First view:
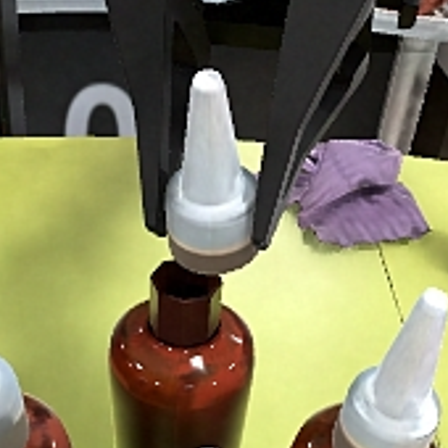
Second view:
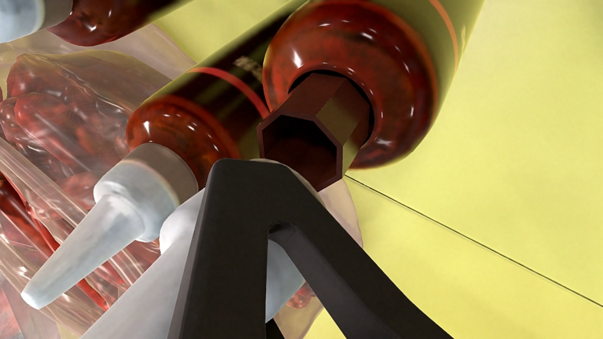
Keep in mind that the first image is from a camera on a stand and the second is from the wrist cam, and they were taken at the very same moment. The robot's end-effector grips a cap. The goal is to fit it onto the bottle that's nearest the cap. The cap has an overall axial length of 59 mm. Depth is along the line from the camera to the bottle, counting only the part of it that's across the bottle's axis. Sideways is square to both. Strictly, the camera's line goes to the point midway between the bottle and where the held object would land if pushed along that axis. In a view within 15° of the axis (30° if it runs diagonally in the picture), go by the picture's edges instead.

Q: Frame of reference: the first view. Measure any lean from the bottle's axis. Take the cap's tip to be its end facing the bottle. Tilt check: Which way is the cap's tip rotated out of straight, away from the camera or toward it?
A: The tip is rotated 8.7° away from the camera.
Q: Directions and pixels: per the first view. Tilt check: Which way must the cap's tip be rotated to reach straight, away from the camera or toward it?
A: The tip must be rotated 8.7° toward the camera.
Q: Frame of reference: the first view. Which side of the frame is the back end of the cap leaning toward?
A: Left
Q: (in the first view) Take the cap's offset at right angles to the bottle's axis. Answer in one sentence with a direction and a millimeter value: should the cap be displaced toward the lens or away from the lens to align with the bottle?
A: It should be displaced 3.4 mm toward the lens.
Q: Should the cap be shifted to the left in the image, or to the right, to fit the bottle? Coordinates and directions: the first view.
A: It should be shifted to the left.
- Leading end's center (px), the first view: (215, 241)
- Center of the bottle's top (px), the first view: (186, 279)
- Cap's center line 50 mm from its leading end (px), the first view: (207, 103)
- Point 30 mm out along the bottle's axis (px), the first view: (191, 198)
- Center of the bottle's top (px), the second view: (298, 152)
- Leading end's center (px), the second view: (276, 216)
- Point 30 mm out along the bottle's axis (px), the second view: (227, 243)
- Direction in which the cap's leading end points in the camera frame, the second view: [0.51, -0.41, 0.76]
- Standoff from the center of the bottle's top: 12.9 mm
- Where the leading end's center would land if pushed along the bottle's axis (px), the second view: (301, 181)
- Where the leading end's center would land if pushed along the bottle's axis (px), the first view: (211, 274)
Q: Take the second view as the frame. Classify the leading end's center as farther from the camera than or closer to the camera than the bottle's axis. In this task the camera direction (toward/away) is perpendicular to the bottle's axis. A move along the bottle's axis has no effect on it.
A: Farther
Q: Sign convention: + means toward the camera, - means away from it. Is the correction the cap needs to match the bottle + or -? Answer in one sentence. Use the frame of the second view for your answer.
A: The correction is +.
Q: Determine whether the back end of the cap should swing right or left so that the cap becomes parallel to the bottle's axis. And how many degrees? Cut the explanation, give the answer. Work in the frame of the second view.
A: Right, 9.6°
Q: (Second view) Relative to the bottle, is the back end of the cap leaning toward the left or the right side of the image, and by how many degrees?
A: Toward the left side, 9.6 degrees
